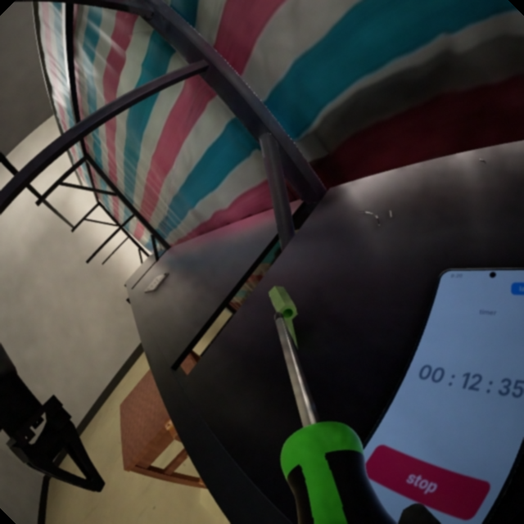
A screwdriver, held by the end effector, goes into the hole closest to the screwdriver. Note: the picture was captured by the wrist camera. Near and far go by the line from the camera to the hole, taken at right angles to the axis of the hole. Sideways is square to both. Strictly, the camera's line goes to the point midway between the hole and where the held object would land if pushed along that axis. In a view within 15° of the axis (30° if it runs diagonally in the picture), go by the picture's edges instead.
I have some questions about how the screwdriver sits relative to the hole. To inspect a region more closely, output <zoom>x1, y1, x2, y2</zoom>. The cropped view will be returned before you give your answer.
<zoom>220, 270, 320, 370</zoom>
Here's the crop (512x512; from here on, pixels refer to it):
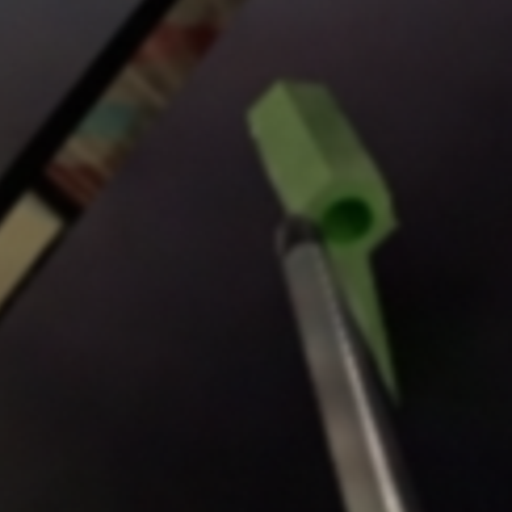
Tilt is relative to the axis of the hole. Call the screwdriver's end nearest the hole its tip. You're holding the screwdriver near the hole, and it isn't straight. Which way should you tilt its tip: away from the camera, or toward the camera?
toward
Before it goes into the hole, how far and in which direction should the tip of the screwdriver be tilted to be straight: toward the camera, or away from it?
13° toward the camera
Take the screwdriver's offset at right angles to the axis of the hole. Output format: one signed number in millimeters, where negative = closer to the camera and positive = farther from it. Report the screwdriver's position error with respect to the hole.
-5.8
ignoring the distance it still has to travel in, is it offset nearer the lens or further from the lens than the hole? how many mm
nearer the lens, 5.8 mm
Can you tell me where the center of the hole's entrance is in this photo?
(346, 221)
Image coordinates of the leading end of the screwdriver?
(293, 216)
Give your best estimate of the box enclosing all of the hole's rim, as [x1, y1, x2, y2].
[320, 198, 372, 244]
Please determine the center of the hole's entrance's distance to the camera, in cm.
17.2 cm
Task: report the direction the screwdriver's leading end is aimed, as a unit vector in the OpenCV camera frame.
[-0.05, -0.17, 0.98]
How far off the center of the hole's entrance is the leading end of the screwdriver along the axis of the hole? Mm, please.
1.6 mm
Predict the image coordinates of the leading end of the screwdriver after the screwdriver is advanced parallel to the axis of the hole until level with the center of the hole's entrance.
(290, 210)
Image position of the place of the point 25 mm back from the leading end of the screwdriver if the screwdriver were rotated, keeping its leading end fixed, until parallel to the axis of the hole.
(346, 327)
